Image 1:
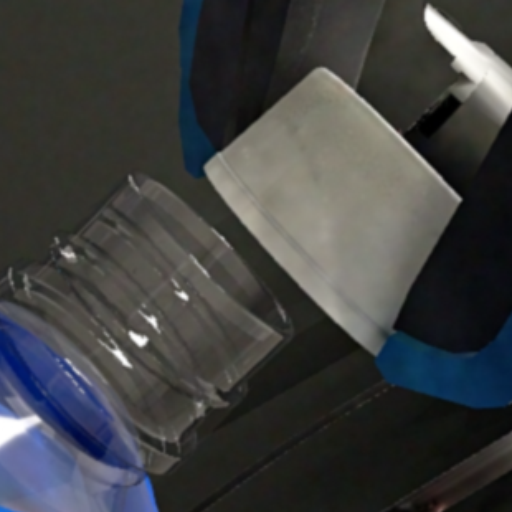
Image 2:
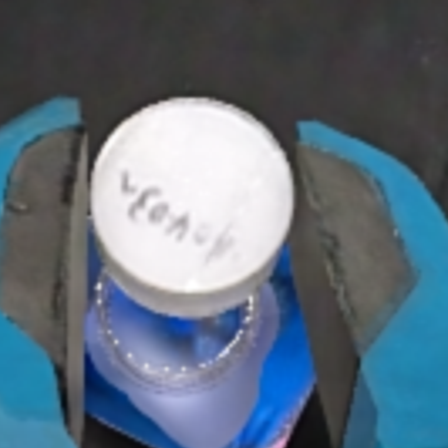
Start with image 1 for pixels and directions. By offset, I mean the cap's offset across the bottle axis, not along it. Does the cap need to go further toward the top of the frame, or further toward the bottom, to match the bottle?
Further toward the top
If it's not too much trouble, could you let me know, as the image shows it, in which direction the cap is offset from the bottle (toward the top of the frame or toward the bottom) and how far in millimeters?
Toward the bottom of the frame, 9.7 mm
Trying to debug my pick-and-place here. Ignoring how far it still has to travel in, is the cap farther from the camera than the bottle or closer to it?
Farther
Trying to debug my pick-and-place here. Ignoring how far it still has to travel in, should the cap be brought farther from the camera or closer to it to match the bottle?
Closer
